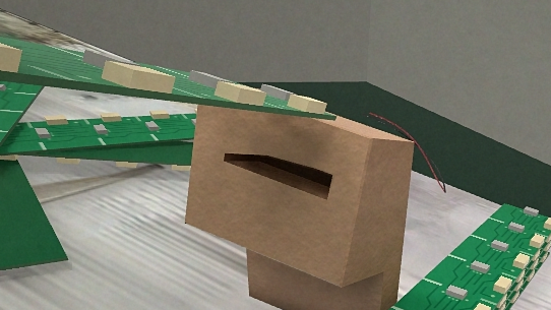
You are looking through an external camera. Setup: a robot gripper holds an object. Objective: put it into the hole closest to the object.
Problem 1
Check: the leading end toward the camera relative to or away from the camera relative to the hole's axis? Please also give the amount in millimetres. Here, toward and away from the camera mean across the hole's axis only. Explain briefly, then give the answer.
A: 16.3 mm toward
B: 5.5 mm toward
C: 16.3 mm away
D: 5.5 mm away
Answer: Leading end at (282, 96), hole at (276, 167)
Gap along the axis ≈ 3.7 mm
Pushed straight in, it lands at (292, 98)
Its miss has a component of 17.8 px toward the camera
Scale that way ≈ 3.24 px/mm
Offset = 17.8 / 3.24 = 5.5 mm
Answer: B

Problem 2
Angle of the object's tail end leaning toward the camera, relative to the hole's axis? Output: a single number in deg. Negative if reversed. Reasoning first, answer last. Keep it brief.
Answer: If it were straight, the object would be seen about 39° from end-on
It's seen about 34° from end-on
Its tail end leans 39 - 34 = 5° toward the camera, so its leading end points away from the camera
Answer: 5

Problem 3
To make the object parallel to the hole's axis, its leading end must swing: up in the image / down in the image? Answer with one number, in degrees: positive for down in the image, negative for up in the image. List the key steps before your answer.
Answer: Leading end at (282, 96)
50 mm back along its center line: (96, 63)
If it were straight, that would be at (76, 58)
The difference has a component of 3.1 px down in the image
At about 6.57 px/mm, that's 3.1 / 6.57 = 0.5 mm
Its tail end leans asin(0.5 / 50) = 1° that way, so its leading end points up in the image
Answer: 1

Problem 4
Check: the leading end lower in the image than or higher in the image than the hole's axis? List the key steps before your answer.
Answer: Leading end at (282, 96), hole at (276, 167)
Gap along the axis ≈ 3.7 mm
Pushed straight in, it lands at (292, 98)
Its miss has a component of 71.2 px up in the image
Scale that way ≈ 3.91 px/mm
Offset = 71.2 / 3.91 = 18.2 mm
Answer: higher
